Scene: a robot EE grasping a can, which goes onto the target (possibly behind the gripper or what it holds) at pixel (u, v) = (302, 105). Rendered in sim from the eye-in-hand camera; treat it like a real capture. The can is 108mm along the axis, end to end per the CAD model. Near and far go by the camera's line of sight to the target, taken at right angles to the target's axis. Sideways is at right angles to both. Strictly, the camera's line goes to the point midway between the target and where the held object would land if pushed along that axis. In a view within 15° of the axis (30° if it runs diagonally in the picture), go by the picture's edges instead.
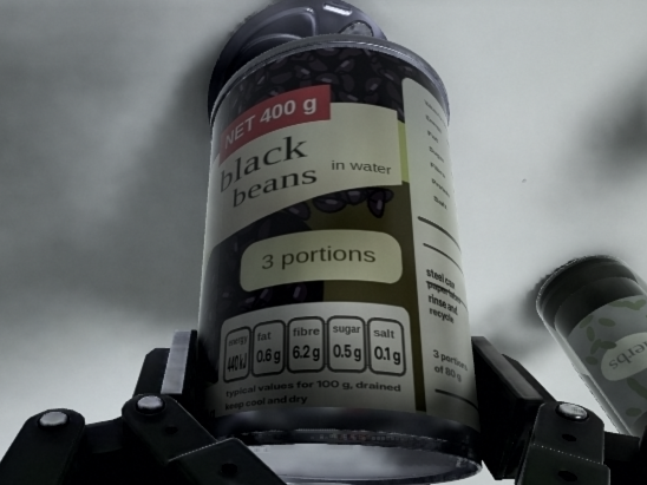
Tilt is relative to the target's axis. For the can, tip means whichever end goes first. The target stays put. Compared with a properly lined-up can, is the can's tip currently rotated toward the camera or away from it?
The tip is rotated 22° toward the camera.

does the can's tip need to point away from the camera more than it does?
yes

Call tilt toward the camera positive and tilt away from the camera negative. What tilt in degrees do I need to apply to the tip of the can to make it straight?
-22°

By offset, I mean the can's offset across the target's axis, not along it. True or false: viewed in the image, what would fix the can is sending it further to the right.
False

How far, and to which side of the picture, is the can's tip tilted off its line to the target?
17° to the right

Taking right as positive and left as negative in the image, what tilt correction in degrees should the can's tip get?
-17°

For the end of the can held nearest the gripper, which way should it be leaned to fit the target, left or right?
right
